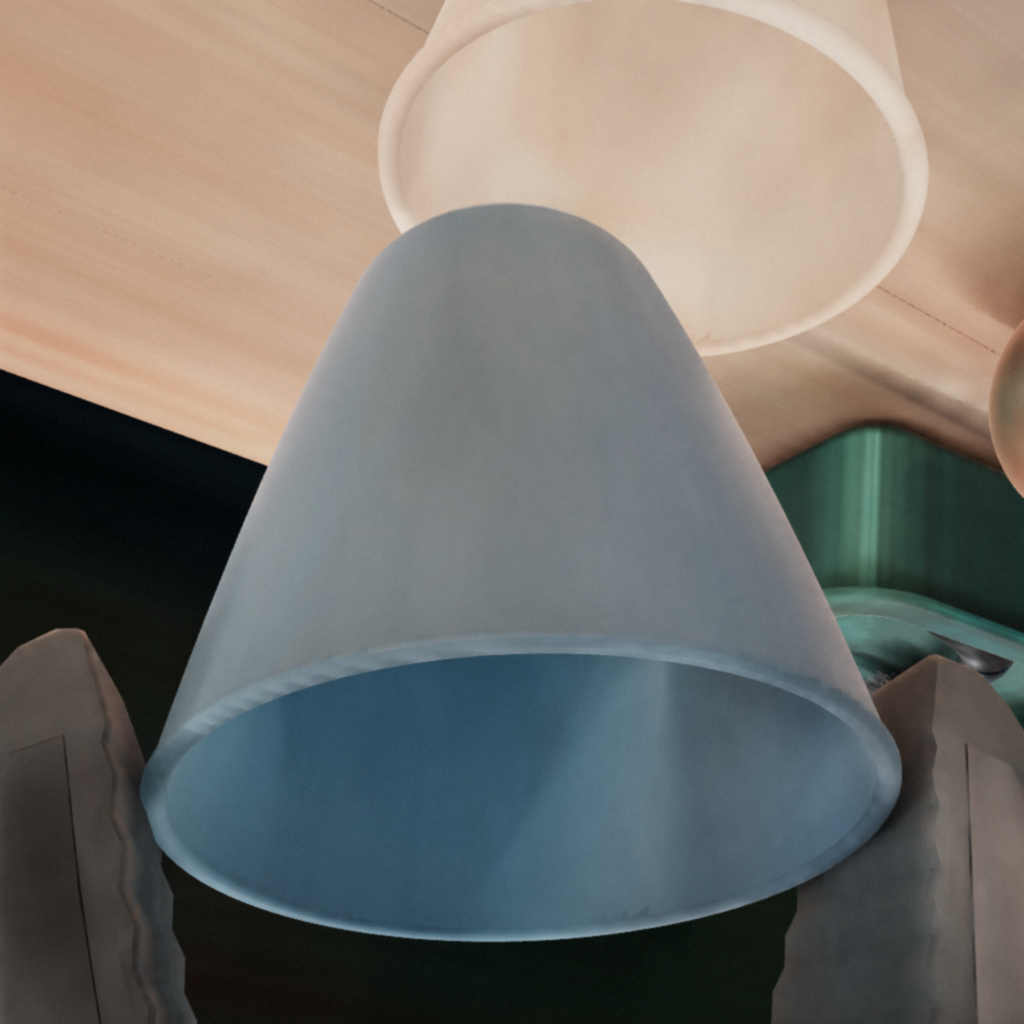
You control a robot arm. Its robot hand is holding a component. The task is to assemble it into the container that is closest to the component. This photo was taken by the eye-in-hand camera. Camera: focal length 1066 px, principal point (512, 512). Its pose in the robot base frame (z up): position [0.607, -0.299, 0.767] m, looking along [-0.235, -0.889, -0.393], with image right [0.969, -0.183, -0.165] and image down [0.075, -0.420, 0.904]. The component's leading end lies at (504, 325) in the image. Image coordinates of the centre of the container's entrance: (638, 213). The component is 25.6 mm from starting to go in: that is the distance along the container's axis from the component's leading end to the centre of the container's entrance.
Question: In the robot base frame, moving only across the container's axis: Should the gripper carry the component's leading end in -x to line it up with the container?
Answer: no
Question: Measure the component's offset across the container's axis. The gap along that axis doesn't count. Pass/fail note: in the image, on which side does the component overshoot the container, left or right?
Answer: Left
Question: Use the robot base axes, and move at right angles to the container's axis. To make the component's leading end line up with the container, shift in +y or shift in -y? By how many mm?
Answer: -y, 3.6 mm
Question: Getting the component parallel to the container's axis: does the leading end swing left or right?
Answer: right
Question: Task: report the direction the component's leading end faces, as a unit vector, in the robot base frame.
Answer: [-0.23, -0.21, -0.95]
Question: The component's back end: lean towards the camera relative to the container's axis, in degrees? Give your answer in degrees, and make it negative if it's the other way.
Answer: 15
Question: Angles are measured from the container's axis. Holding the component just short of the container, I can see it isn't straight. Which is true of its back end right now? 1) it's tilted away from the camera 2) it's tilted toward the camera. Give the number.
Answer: 2
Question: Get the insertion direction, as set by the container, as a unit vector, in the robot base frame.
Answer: [0.00, 0.00, -1.00]
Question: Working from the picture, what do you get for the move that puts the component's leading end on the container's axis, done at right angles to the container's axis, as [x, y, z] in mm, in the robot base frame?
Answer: [17.9, -3.6, 0.0]
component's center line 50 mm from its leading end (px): (513, 588)
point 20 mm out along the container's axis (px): (623, 313)
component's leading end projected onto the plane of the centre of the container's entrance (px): (530, 198)
